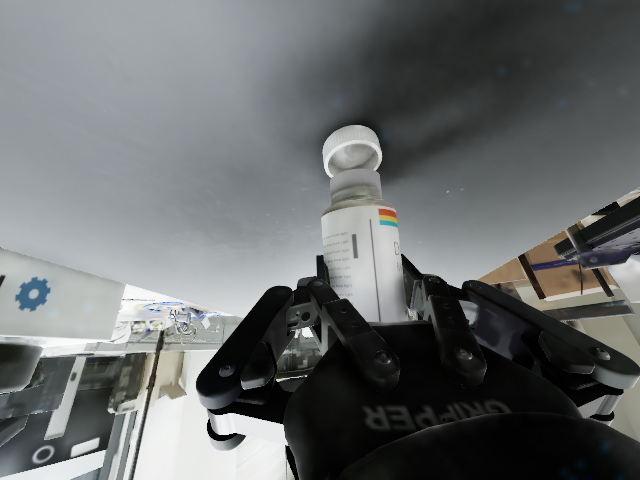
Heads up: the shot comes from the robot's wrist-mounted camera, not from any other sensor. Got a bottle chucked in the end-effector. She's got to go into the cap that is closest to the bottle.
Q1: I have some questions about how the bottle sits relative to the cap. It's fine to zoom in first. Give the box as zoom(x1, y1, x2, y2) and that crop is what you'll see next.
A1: zoom(240, 100, 530, 390)
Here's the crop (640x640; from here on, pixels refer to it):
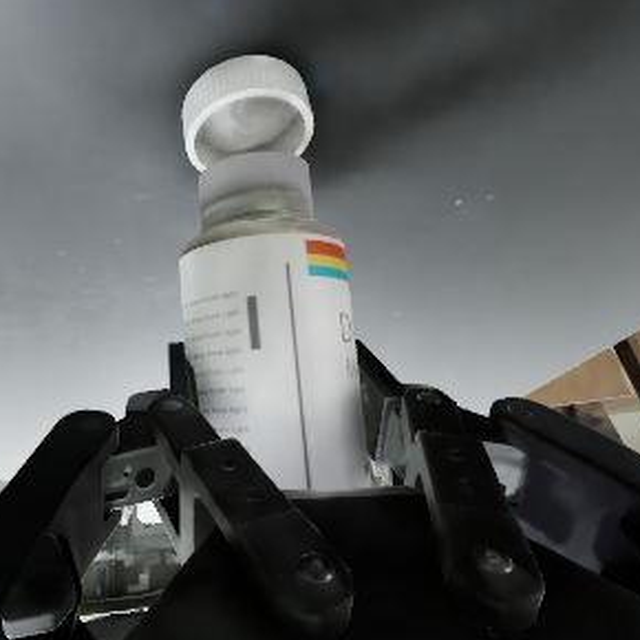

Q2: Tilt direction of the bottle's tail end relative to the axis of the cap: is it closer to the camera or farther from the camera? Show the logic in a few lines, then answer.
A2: If it were straight, the bottle would be seen about 52° from end-on
It's seen about 67° from end-on
Its tail end leans 67 - 52 = 15° farther from the camera, so its leading end points closer to the camera
So: farther

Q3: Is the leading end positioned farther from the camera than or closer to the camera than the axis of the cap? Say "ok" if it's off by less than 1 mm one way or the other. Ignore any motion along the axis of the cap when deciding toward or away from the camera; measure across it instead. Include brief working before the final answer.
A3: Leading end at (252, 176), cap at (249, 140)
Gap along the axis ≈ 7.6 mm
Pushed straight in, it lands at (249, 157)
Its miss has a component of 17.2 px farther from the camera
Scale that way ≈ 2.13 px/mm
Offset = 17.2 / 2.13 = 8.1 mm
So: farther

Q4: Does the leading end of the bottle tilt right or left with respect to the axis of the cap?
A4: right

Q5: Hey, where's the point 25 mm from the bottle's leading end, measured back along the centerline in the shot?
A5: (259, 252)

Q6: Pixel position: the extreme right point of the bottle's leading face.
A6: (308, 168)

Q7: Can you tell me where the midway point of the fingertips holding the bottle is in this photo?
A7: (260, 364)

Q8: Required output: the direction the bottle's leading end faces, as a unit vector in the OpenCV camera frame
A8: [-0.06, -0.98, 0.16]
